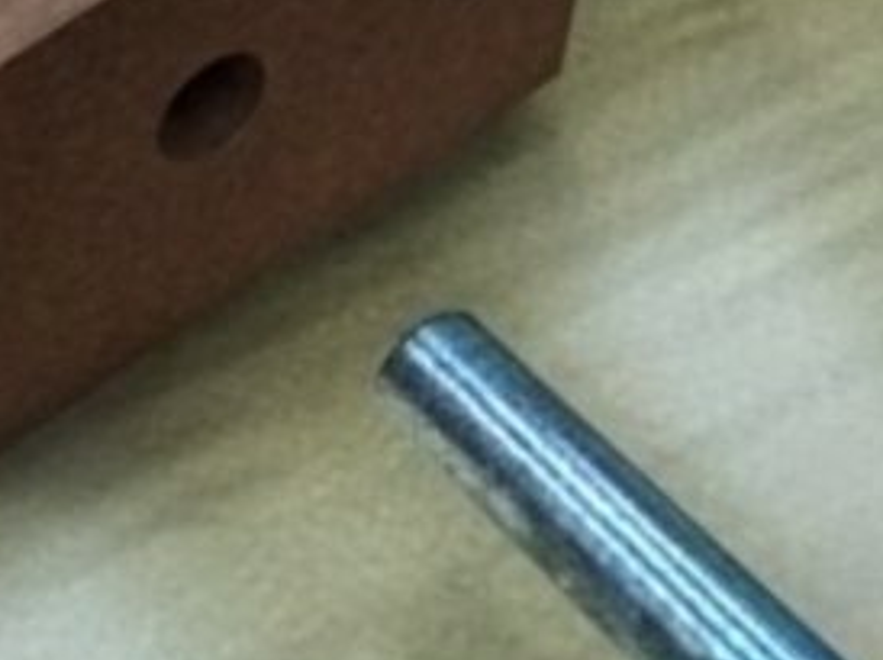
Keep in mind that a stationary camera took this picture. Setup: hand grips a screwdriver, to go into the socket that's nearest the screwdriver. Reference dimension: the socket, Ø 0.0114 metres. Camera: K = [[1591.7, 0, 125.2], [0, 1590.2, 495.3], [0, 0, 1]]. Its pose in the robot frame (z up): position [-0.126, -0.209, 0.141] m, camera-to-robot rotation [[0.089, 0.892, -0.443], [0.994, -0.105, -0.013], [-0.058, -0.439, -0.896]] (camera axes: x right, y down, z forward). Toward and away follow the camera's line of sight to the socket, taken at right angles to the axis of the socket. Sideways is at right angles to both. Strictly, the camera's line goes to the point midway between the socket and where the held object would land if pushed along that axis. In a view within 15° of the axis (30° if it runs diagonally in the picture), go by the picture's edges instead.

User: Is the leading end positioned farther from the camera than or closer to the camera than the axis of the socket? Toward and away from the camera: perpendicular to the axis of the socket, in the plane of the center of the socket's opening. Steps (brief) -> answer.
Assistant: Leading end at (420, 357), socket at (211, 108)
Gap along the axis ≈ 28.2 mm
Pushed straight in, it lands at (210, 133)
Its miss has a component of 16.4 px farther from the camera
Scale that way ≈ 6.05 px/mm
Offset = 16.4 / 6.05 = 2.7 mm
Answer: farther

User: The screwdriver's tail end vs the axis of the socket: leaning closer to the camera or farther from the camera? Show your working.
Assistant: If it were straight, the screwdriver would be seen about 70° from end-on
It's seen about 66° from end-on
Its tail end leans 70 - 66 = 4° closer to the camera, so its leading end points farther from the camera
Answer: closer

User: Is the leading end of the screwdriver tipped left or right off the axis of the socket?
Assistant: left

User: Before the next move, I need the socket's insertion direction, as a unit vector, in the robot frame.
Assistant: [-0.87, -0.50, 0.00]

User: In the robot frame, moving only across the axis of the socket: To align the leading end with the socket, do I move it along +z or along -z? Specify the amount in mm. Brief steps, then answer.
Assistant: Move right ≈ 1.5 mm, along [-0.45, 0.78, 0.43]
Move farther from the camera ≈ -2.7 mm, along [-0.21, 0.37, -0.90]
z: 1.5 × 0.43 + -2.7 × -0.9 = 3.1 mm
Answer: +z, 3.1 mm

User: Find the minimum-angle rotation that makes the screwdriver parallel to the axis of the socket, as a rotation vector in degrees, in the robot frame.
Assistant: [-2, 4, 0]

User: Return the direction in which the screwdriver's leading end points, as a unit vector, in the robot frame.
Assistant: [-0.86, -0.50, -0.09]
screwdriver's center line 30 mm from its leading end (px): (697, 625)
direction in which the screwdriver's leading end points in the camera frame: [-0.57, -0.68, 0.47]
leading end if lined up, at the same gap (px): (426, 335)
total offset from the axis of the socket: 3.1 mm
